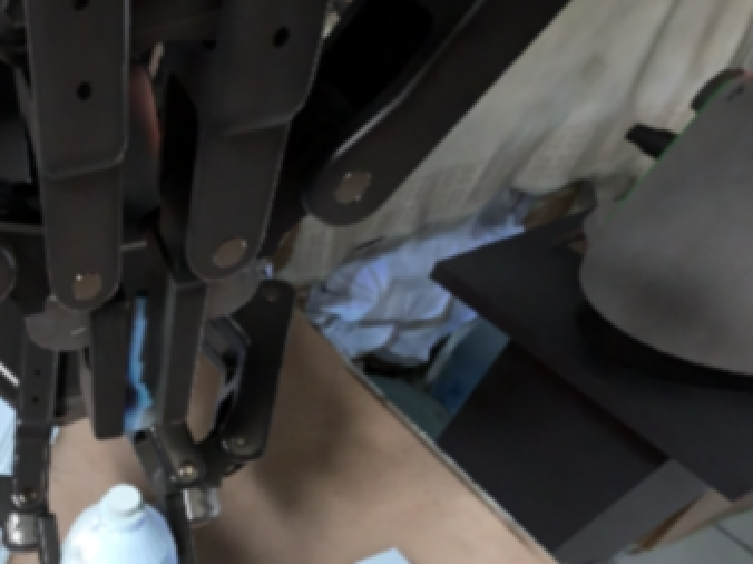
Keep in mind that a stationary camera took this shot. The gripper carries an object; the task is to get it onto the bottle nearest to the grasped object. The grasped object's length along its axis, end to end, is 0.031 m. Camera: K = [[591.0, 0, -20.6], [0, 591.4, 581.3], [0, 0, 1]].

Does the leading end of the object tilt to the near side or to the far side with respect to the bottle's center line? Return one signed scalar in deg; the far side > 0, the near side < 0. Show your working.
Leading end at x=133, y=411
30 mm back along its center line: x=144, y=301
If it were straight, that would be at x=145, y=302
The difference has a component of 1.1 px to the far side
At about 3.08 px/mm, that's 1.1 / 3.08 = 0.4 mm
Its tail end leans asin(0.4 / 30) = 1° that way, so its leading end points to the near side
Final answer: -1

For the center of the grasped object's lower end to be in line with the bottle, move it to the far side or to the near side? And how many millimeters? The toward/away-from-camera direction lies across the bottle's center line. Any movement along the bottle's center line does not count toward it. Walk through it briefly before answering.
Leading end at x=133, y=411, bottle at x=123, y=497
Gap along the axis ≈ 24.4 mm
Pushed straight on, it lands at x=126, y=475
Its miss has a component of 22.1 px to the far side
Scale that way ≈ 2.79 px/mm
Offset = 22.1 / 2.79 = 7.9 mm
Final answer: near side, 7.9 mm
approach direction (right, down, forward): [0.14, 0.50, 0.85]
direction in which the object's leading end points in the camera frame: [0.15, 0.51, 0.85]
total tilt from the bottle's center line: 1°
